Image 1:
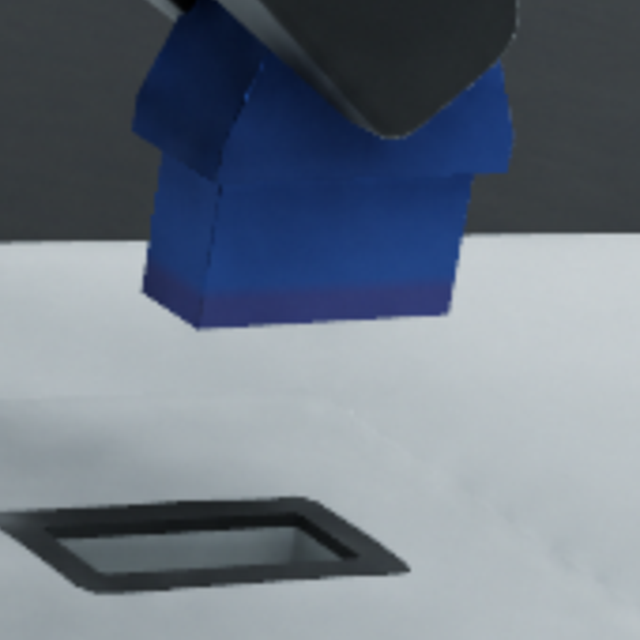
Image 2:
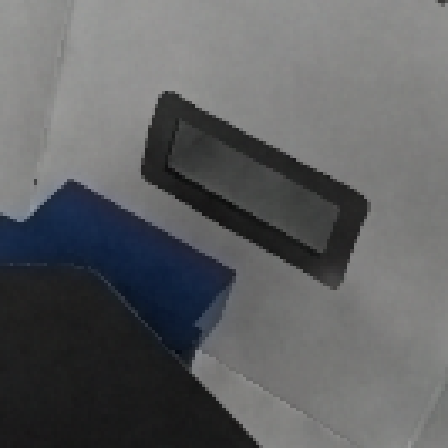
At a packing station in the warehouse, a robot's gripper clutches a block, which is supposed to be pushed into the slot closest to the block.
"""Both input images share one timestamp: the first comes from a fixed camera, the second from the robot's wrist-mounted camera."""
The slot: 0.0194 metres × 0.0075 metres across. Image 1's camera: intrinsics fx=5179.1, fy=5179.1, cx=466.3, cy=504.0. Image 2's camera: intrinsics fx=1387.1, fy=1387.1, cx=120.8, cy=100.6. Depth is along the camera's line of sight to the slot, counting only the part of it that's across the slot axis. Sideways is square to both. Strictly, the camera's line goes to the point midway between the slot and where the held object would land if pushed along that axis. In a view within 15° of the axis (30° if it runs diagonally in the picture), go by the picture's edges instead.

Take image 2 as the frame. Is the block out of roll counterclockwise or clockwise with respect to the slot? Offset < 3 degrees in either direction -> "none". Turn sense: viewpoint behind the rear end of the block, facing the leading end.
none

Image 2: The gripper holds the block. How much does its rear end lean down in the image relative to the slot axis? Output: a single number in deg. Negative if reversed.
2

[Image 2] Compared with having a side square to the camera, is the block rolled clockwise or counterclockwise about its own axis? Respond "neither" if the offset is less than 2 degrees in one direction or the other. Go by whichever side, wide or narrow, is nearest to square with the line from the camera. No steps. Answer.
Counterclockwise

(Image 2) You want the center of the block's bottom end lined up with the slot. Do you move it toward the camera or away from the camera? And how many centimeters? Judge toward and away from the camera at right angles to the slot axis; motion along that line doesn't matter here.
0.0 cm

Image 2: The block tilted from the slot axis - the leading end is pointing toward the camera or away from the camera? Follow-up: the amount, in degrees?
0 degrees
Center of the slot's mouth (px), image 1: (202, 543)
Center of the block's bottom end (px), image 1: (296, 303)
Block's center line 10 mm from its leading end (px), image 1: (322, 147)
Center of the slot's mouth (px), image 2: (248, 188)
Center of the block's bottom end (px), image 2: (144, 248)
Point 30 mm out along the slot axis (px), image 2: (85, 353)
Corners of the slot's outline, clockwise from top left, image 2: (177, 116), (341, 207), (321, 261), (162, 170)
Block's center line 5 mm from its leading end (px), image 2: (117, 277)
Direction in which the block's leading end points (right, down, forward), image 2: [0.51, -0.45, 0.73]
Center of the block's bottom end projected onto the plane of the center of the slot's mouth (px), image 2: (226, 169)
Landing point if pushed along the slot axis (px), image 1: (247, 546)

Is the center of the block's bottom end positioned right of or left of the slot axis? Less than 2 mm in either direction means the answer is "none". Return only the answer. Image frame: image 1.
Right

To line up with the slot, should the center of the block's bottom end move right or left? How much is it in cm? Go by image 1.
Left, 0.3 cm
